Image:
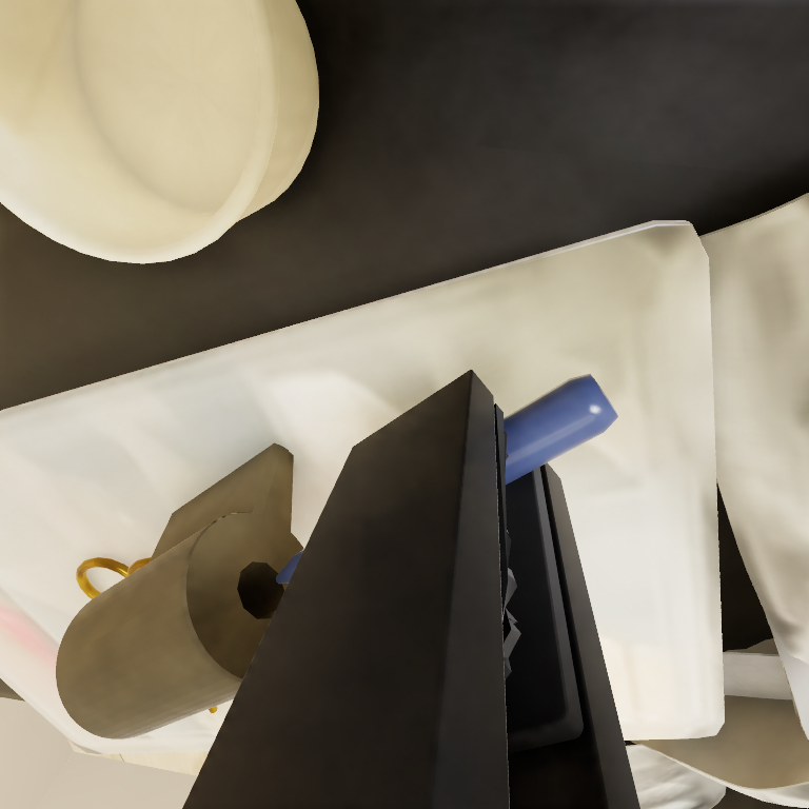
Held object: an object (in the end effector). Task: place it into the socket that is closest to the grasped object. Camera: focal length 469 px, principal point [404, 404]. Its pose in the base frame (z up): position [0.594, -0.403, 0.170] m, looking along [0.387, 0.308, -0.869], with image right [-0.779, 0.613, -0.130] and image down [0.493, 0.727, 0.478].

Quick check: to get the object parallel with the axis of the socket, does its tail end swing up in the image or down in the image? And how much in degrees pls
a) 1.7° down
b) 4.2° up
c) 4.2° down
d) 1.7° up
a
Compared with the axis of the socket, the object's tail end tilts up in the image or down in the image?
up
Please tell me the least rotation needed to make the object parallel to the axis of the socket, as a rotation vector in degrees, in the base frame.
[0, 0, -2]
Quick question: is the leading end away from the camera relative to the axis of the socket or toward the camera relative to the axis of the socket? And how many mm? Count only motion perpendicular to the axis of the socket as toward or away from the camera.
3.7 mm away
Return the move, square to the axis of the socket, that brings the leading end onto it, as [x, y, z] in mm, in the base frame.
[0.0, -1.8, 3.2]
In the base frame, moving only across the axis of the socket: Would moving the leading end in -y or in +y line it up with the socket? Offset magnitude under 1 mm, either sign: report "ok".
-y
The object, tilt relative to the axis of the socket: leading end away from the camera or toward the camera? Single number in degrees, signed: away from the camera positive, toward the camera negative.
0.6
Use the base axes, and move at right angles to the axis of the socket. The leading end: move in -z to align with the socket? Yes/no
no
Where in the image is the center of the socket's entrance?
[261, 589]
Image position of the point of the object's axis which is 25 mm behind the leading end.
[361, 532]
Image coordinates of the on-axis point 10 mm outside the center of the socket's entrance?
[293, 573]
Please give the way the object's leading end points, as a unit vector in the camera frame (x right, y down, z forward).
[-0.76, 0.52, 0.39]
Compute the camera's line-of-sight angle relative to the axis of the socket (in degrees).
42.9
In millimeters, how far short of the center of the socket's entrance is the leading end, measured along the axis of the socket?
2.0 mm
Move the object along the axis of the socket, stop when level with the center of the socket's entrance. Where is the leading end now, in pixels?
[273, 582]
